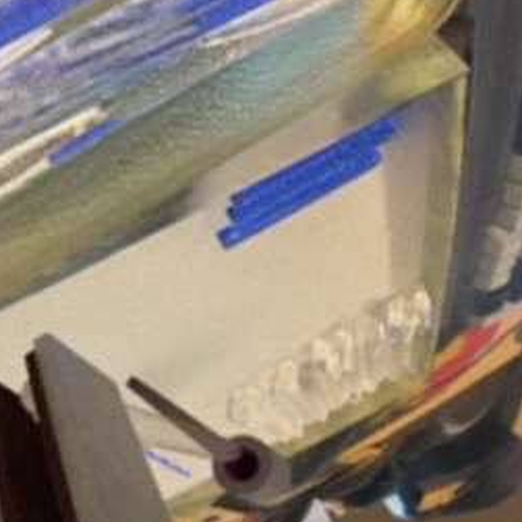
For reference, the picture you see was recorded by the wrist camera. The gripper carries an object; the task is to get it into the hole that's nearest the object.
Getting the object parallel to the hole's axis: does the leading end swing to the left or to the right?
left

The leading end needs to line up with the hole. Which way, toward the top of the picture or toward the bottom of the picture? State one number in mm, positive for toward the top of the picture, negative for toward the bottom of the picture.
-4.1

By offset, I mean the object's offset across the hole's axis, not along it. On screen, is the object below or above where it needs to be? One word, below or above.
above

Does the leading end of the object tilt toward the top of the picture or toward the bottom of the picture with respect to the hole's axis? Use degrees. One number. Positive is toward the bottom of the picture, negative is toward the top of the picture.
-3

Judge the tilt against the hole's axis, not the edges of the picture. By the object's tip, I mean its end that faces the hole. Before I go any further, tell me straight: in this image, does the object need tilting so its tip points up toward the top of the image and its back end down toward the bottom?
No
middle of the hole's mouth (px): (241, 464)
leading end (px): (236, 452)
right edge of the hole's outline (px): (258, 463)
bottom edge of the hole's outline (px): (241, 480)
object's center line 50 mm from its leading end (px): (184, 438)
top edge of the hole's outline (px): (241, 448)

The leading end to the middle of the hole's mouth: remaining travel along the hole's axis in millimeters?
Unclear at this size: roughly 0 to 11 mm. A closer look would settle it.
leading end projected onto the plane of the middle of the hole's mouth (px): (237, 453)
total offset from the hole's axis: 4.3 mm
